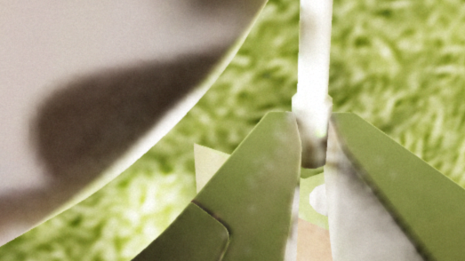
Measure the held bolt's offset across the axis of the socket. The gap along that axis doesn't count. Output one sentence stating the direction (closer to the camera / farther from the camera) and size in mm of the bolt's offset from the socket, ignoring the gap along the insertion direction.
The bolt is 3.6 mm closer to the camera.
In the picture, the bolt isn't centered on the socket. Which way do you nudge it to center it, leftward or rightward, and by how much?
Rightward, 4.4 mm
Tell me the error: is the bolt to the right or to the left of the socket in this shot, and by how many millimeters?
To the left, 4.4 millimeters
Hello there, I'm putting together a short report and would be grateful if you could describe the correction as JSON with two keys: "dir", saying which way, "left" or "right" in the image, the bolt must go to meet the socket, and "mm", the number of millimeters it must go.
{"dir": "right", "mm": 4.4}
